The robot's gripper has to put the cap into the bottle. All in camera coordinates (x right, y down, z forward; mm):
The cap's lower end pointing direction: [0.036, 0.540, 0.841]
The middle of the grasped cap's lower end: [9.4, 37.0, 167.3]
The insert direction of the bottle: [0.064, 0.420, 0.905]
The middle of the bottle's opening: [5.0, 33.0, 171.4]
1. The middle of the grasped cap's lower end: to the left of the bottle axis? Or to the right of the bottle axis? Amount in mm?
4.5 mm right
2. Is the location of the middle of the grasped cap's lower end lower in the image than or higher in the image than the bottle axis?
lower
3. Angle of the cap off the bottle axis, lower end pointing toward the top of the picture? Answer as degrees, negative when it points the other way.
-8
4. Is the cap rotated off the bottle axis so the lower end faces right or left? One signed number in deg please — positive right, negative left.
-2
